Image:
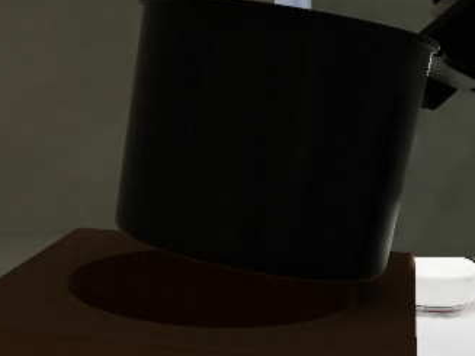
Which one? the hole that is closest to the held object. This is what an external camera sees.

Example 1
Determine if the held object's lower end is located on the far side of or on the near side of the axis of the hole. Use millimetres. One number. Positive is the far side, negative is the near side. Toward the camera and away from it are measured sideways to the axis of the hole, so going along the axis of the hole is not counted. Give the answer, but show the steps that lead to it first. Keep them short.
Bottom at (246, 252), hole at (210, 282)
Gap along the axis ≈ 7.1 mm
Pushed straight in, it lands at (245, 278)
Its miss has a component of 5.3 px to the far side
Scale that way ≈ 1.03 px/mm
Offset = 5.3 / 1.03 = 5.1 mm
=> 5.1
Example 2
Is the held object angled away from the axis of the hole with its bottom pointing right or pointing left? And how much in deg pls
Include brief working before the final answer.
Bottom at (246, 252)
50 mm back along its center line: (280, 62)
If it were straight, that would be at (253, 59)
The difference has a component of 27.4 px right
At about 3.92 px/mm, that's 27.4 / 3.92 = 7.0 mm
Its top leans asin(7.0 / 50) = 8° that way, so its bottom points left
=> left, 8°
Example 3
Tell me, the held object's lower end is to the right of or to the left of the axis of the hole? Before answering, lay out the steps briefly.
Bottom at (246, 252), hole at (210, 282)
Gap along the axis ≈ 7.1 mm
Pushed straight in, it lands at (245, 278)
Its miss has a component of 34.8 px right
Scale that way ≈ 3.87 px/mm
Offset = 34.8 / 3.87 = 9.0 mm
=> right
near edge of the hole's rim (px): (206, 327)
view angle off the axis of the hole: 75°
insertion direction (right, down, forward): [-0.02, 0.99, 0.12]
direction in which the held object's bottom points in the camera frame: [-0.17, 0.98, 0.04]
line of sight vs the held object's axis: 82°
